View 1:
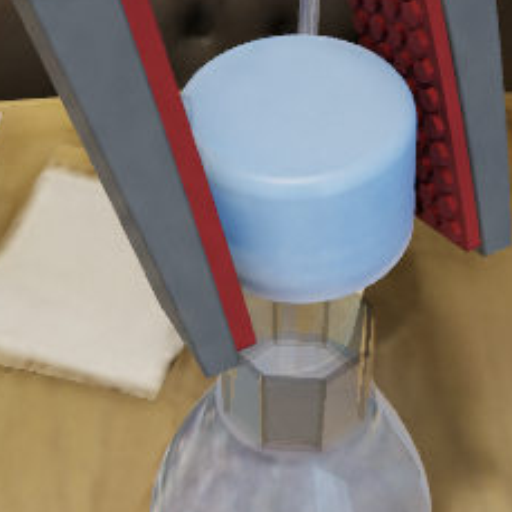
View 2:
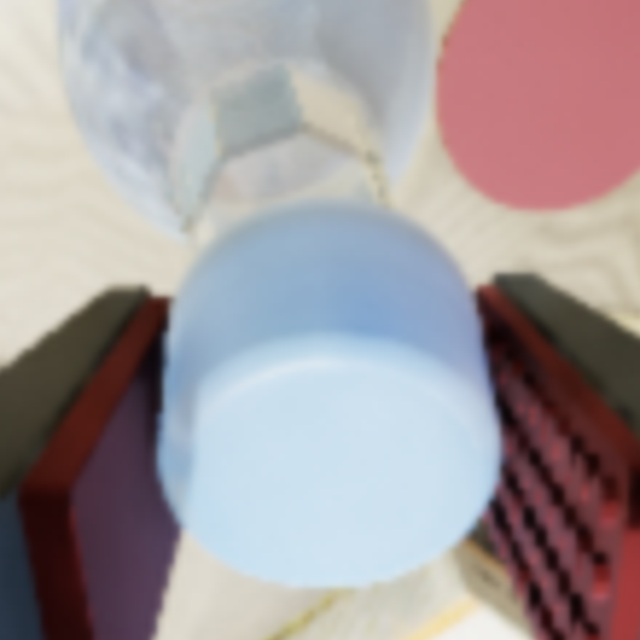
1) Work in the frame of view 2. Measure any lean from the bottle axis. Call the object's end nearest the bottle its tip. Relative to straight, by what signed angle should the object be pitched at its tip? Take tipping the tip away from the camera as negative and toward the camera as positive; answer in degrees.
-3°

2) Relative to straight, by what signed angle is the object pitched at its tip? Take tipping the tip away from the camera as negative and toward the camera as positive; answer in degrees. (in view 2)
+3°

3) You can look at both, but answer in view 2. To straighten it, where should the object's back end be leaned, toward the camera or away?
It should be leaned toward the camera.

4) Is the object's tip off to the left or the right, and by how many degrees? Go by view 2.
The right, 7°

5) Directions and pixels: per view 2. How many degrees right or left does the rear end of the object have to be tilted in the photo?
7° right.
